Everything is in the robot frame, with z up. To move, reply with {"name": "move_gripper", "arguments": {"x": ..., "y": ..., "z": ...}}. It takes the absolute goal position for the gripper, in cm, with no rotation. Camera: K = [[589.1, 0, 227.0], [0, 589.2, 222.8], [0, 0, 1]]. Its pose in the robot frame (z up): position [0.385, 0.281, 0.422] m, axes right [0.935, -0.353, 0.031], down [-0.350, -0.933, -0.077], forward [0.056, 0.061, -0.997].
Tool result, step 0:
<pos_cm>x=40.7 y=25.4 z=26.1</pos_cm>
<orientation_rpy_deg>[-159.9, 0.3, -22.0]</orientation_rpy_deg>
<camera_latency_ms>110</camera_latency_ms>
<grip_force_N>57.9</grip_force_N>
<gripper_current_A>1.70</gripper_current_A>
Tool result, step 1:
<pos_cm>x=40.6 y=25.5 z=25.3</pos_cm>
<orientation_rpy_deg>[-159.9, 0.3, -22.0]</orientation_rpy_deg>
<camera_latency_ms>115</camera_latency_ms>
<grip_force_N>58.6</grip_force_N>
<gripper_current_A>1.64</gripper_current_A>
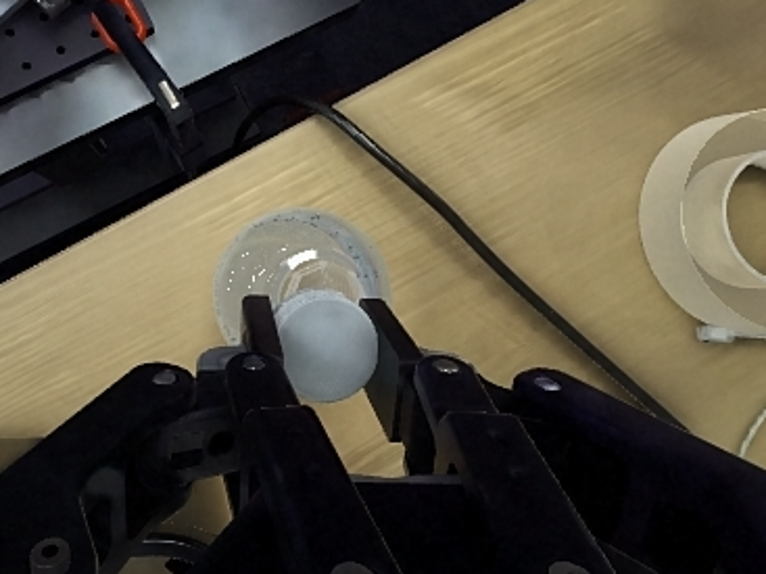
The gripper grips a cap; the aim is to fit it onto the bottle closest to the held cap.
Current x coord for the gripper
40.6
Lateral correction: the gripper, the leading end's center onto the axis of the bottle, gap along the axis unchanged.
{"name": "move_gripper", "arguments": {"x": 41.4, "y": 26.2, "z": 25.3}}
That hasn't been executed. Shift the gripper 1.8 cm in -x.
{"name": "move_gripper", "arguments": {"x": 38.8, "y": 25.5, "z": 25.3}}
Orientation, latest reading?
[-159.9, 0.3, -22.0]
